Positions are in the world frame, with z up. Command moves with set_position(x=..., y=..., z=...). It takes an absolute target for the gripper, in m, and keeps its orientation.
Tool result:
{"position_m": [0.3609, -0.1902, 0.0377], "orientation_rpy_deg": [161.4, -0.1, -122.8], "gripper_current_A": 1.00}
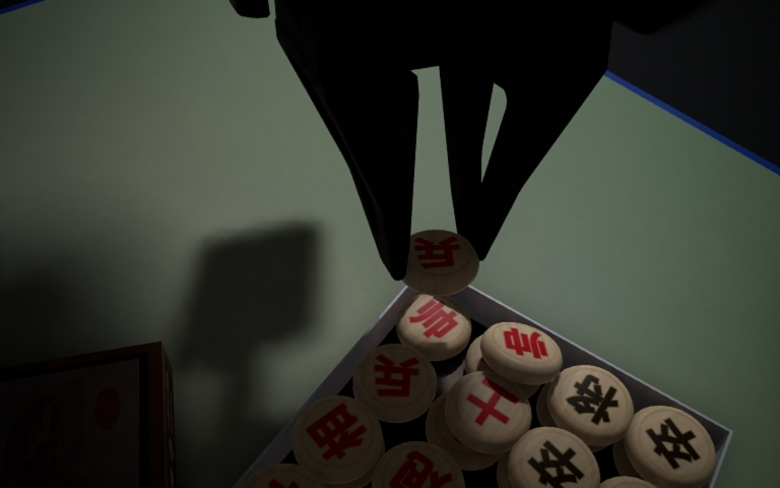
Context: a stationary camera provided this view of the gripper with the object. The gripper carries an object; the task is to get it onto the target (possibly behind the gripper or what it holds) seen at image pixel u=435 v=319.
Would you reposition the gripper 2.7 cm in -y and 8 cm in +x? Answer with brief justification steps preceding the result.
Now at [0.3609, -0.1902, 0.0377]
Move by [0.0800, -0.0270, 0.0000]
x: 0.3609 + 0.0800 = 0.4409
y: -0.1902 - 0.0270 = -0.2172
z: 0.0377 + 0.0000 = 0.0377
Answer: set_position(x=0.4409, y=-0.2172, z=0.0377)

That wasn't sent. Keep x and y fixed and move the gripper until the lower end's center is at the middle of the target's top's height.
set_position(x=0.3609, y=-0.1902, z=0.0108)
